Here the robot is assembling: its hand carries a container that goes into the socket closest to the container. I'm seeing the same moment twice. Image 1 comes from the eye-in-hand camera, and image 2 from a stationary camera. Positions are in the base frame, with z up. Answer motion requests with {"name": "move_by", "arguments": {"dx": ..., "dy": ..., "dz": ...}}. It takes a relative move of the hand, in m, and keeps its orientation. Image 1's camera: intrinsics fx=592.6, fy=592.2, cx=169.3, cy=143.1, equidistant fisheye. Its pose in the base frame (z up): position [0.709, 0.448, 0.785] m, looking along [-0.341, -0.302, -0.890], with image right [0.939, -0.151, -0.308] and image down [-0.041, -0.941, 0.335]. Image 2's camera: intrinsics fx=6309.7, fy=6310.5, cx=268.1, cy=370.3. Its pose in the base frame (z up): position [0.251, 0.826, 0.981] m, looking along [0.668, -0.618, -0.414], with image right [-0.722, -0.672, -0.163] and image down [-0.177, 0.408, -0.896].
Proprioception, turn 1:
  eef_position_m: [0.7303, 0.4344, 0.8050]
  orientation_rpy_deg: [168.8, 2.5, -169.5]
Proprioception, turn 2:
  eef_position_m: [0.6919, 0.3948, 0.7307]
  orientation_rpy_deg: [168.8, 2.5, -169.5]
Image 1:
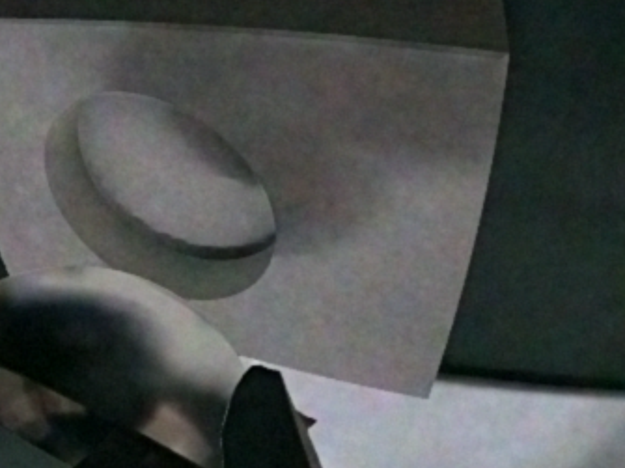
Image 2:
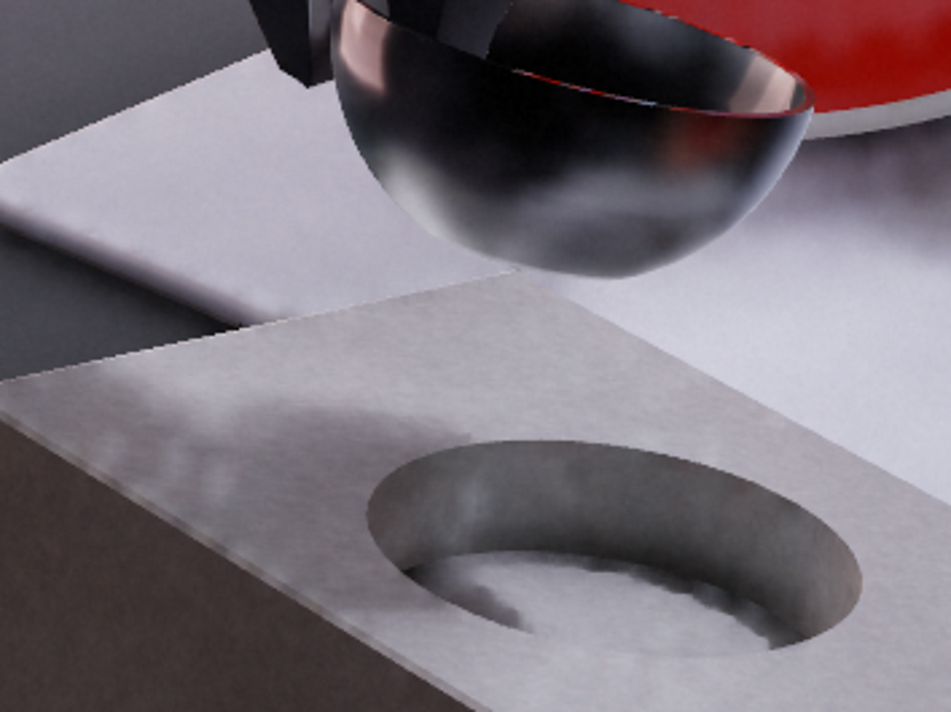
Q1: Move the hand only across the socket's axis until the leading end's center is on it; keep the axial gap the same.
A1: {"name": "move_by", "arguments": {"dx": -0.0154, "dy": -0.0027, "dz": -0.0037}}
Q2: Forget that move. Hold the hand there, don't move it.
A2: {"name": "move_by", "arguments": {"dx": 0.0000, "dy": 0.0000, "dz": 0.0000}}
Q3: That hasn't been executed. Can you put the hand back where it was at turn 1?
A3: {"name": "move_by", "arguments": {"dx": 0.0384, "dy": 0.0396, "dz": 0.0743}}
